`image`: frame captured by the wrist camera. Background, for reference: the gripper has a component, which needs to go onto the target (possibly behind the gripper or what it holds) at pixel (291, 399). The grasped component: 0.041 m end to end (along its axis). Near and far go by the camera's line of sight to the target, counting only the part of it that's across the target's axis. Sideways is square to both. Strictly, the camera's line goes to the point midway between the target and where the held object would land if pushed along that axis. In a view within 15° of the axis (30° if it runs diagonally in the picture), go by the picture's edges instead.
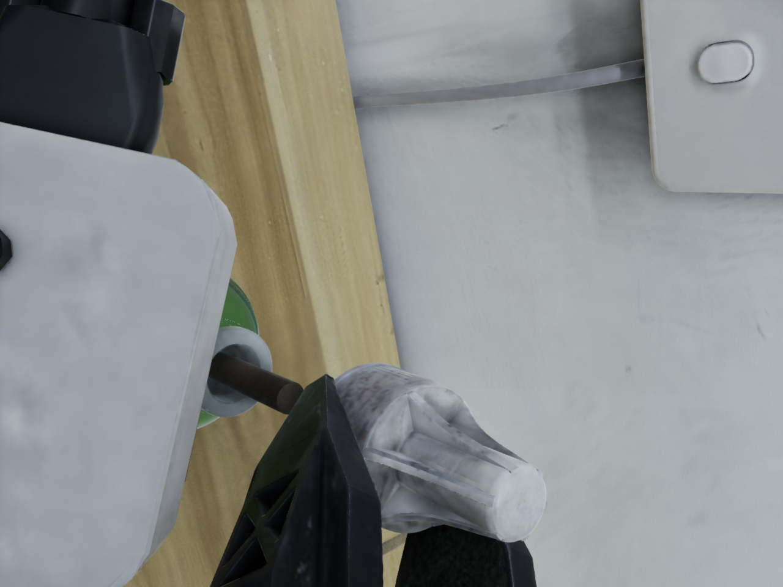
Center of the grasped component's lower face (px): (367, 434)
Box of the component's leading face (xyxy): [303, 362, 425, 506]
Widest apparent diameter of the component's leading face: 149 px
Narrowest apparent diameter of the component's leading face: 115 px
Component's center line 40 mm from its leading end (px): (518, 503)
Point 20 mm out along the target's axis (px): (351, 426)
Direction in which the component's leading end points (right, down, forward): [-0.58, -0.10, 0.81]
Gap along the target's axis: 20 mm
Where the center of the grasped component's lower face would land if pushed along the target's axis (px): (306, 406)
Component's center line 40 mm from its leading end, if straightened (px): (536, 512)
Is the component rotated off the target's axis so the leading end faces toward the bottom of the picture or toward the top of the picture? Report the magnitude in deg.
0 deg
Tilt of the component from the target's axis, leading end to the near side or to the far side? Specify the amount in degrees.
Far side, 7 deg
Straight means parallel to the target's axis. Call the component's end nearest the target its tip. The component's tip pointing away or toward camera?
away
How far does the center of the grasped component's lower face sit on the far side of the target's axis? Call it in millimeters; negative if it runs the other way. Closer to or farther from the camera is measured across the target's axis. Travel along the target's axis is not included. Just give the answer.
4
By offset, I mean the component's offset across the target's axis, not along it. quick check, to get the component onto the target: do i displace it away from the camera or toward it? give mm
toward the camera, 4 mm
